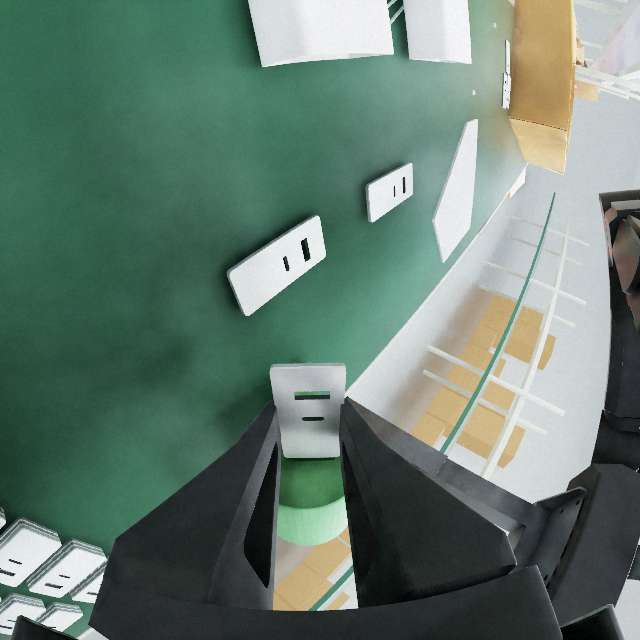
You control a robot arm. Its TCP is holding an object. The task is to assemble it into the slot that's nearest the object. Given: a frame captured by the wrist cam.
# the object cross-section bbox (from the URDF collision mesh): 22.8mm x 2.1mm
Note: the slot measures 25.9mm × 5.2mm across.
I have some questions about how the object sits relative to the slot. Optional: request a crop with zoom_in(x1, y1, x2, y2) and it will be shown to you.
zoom_in(240, 340, 400, 500)
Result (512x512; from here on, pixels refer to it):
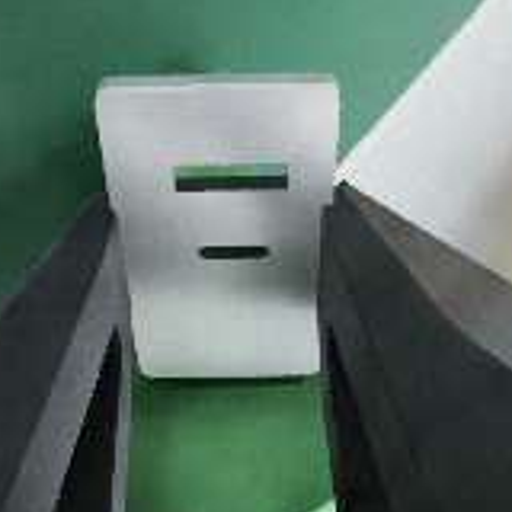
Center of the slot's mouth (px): (208, 371)
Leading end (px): (230, 370)
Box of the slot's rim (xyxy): [108, 351, 308, 389]
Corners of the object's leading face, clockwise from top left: (142, 364), (318, 360), (319, 374), (142, 377)
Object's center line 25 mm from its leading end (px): (224, 254)
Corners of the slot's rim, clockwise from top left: (109, 356), (305, 351), (308, 383), (108, 389)
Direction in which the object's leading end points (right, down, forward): [0.01, 0.82, 0.57]
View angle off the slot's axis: 32 degrees
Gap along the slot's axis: 2.7 mm
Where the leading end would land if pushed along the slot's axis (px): (231, 380)

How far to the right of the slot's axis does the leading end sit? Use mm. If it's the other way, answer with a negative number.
+3.0

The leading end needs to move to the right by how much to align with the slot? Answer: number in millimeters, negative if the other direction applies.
-3.0

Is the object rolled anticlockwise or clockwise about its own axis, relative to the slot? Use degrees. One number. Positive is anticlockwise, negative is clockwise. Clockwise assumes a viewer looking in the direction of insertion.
-1

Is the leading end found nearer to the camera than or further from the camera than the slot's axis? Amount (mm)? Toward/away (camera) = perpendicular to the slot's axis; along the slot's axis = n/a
1.6 mm nearer

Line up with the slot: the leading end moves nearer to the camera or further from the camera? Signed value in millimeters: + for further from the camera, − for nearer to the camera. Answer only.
+1.6

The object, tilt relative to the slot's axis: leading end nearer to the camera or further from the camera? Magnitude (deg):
1 degree further
